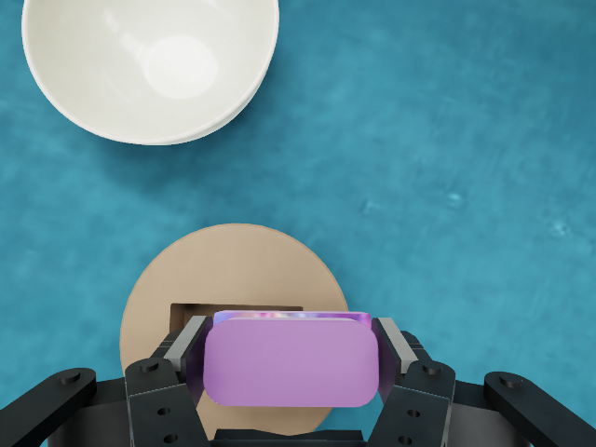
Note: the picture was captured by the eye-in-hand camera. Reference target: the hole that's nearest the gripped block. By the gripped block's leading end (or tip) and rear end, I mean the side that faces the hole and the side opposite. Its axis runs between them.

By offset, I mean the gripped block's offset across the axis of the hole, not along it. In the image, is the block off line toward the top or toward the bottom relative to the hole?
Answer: Toward the bottom
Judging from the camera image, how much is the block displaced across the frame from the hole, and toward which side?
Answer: 27.1 mm toward the right
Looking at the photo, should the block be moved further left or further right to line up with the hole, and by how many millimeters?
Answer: Further left, 27.1 mm
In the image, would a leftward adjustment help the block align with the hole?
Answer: Yes
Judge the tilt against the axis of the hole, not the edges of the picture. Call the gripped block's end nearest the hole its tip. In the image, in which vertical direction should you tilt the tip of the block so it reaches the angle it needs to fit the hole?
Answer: Up
